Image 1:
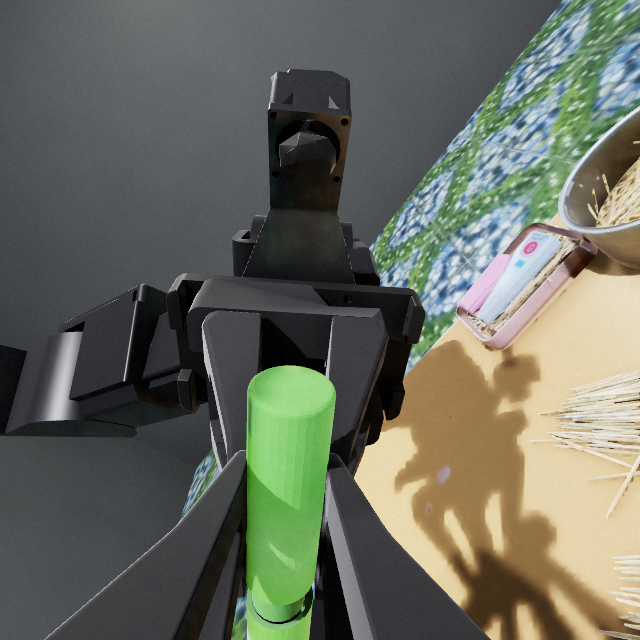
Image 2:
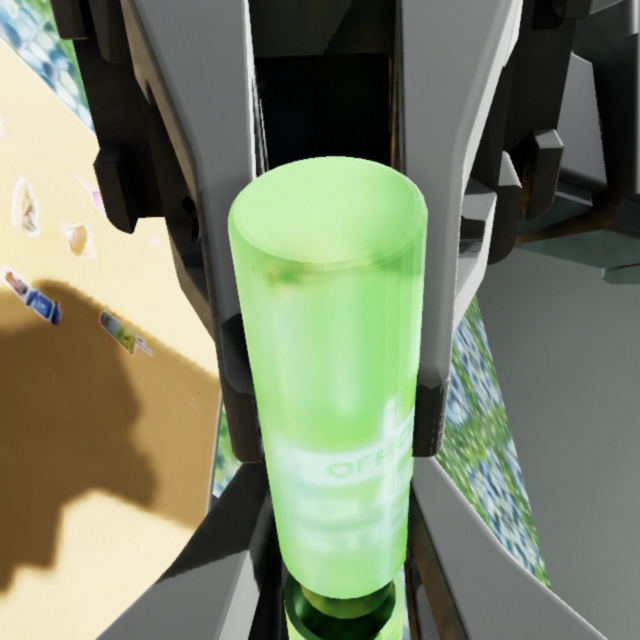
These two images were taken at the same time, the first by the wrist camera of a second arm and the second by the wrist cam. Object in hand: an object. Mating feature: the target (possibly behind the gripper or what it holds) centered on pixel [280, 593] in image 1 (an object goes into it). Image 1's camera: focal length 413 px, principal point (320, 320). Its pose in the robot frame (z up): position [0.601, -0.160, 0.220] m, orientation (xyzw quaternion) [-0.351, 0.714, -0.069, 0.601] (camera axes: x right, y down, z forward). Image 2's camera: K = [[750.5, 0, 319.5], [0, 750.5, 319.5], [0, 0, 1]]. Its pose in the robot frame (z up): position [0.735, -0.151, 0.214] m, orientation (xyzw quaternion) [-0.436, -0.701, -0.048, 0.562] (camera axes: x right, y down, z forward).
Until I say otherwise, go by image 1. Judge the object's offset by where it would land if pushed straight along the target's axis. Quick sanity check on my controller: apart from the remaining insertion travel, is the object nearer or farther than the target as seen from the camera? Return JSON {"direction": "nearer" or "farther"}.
{"direction": "nearer"}

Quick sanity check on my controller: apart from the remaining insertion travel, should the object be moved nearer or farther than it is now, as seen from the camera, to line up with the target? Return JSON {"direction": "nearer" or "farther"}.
{"direction": "farther"}

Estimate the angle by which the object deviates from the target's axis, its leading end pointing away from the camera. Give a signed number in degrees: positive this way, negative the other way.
-1

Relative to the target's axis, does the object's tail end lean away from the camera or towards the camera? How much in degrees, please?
Away, 1 deg

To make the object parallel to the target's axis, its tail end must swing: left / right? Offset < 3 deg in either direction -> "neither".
neither

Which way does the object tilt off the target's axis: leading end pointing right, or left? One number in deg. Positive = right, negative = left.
-1

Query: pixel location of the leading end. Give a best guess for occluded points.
(278, 594)

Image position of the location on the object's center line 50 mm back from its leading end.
(287, 453)

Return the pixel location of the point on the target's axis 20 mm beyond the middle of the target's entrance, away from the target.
(282, 546)

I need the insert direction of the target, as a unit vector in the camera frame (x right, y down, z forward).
[-0.07, 0.91, 0.42]

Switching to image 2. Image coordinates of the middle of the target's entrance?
(344, 593)

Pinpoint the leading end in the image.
(346, 573)

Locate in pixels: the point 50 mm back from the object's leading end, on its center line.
(334, 344)

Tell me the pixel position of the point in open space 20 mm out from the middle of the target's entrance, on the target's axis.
(342, 520)

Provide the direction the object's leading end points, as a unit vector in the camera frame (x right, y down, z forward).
[0.05, 0.73, 0.68]

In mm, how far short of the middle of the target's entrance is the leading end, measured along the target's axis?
2.8 mm

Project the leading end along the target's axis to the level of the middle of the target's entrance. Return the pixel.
(346, 582)

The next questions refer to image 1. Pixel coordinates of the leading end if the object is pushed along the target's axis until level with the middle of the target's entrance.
(278, 600)
